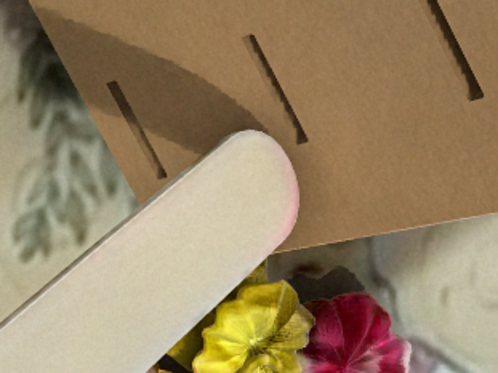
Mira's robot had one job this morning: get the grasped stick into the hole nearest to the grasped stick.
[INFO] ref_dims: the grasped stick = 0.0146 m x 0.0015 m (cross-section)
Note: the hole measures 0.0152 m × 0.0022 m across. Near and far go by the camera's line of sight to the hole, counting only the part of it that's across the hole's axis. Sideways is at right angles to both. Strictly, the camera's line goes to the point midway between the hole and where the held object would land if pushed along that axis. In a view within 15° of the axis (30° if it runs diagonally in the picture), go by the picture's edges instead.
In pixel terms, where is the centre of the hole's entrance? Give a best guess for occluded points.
[275, 89]
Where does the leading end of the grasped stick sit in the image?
[286, 161]
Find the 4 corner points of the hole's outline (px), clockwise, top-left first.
[240, 37], [253, 33], [309, 141], [296, 144]
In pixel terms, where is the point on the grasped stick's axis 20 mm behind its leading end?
[191, 245]
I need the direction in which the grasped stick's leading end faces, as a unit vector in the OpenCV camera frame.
[0.60, -0.42, 0.68]
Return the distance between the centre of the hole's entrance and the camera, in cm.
17.5 cm
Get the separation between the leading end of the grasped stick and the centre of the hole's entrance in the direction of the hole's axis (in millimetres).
1.8
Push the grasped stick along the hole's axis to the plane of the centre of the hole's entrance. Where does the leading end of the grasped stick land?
[294, 154]
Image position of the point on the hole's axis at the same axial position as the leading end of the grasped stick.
[267, 96]
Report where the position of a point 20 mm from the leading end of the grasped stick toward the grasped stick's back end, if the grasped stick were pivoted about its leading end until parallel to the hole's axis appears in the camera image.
[191, 245]
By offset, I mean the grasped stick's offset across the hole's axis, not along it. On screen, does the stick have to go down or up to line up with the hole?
Up
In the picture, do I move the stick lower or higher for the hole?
Move it higher in the picture.
